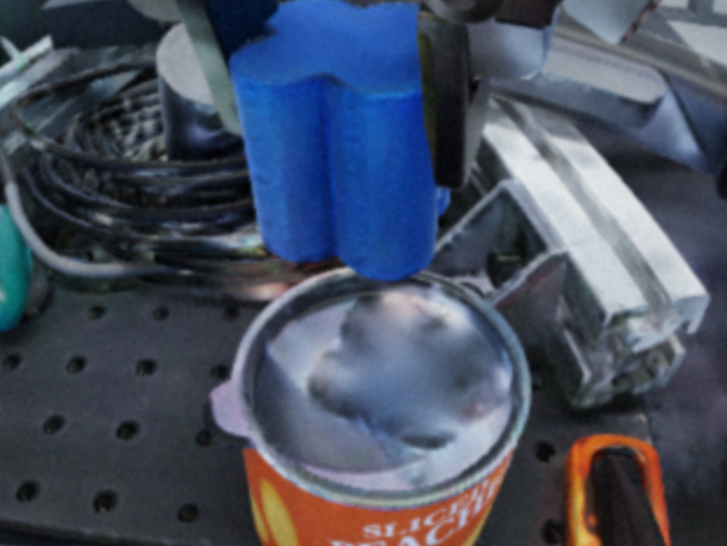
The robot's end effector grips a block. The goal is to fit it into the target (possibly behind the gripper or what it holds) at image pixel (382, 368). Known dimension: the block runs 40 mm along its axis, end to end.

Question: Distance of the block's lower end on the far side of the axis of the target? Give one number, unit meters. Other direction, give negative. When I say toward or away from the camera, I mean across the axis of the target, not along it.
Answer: 0.0230

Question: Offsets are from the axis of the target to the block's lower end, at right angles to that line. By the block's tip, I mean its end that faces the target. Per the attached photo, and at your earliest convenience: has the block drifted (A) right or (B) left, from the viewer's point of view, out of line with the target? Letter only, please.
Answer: B

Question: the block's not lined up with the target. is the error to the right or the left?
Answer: to the left

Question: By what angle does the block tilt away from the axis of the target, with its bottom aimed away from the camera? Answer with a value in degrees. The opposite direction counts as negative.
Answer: 1.9

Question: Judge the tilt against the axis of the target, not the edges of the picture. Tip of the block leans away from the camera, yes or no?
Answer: Yes
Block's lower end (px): (357, 212)
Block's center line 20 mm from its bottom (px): (353, 131)
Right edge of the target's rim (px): (514, 377)
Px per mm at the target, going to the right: 4.7
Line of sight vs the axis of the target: 39.5 deg
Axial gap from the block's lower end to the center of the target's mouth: 0.0226 m
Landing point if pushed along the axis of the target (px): (357, 289)
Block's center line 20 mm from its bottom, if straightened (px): (354, 129)
